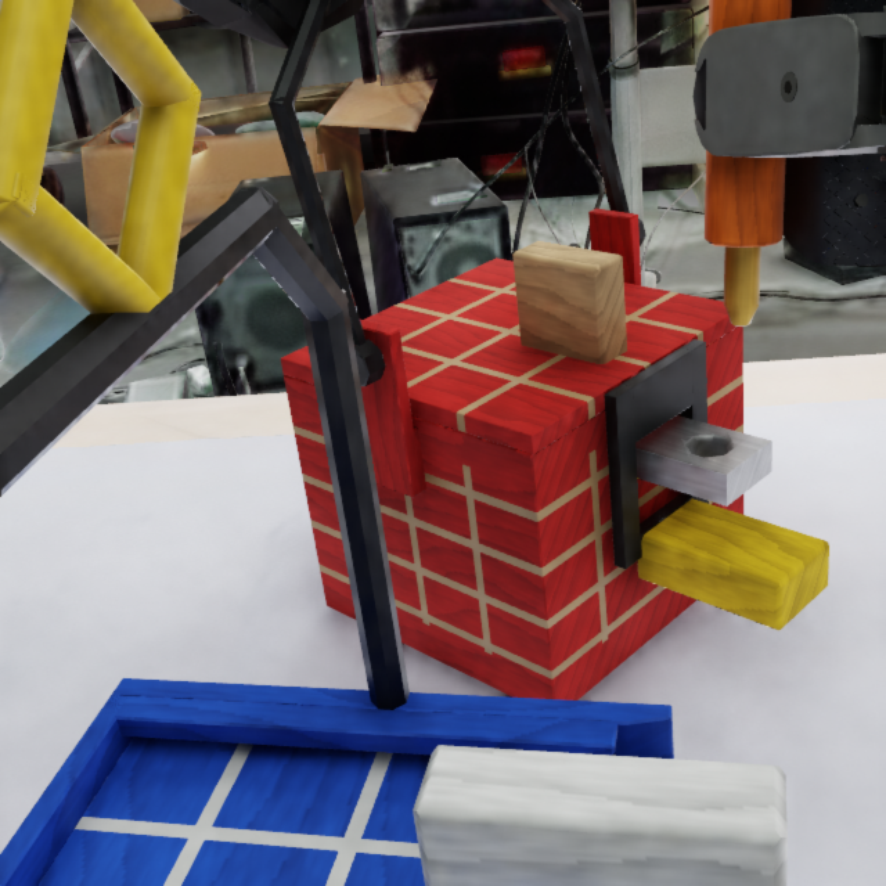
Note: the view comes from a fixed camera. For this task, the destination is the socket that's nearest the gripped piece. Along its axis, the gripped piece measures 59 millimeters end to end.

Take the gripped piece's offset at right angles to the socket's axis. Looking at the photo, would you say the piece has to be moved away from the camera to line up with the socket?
No

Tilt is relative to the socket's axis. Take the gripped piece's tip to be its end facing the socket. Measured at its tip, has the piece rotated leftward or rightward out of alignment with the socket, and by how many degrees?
Leftward, 2°

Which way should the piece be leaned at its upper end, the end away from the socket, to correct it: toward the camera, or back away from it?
Toward the camera

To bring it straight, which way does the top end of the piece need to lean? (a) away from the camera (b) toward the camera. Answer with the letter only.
b

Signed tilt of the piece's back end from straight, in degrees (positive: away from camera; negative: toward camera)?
+13°

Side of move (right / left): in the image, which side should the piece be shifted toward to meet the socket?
Left

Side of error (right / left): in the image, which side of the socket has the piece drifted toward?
Right
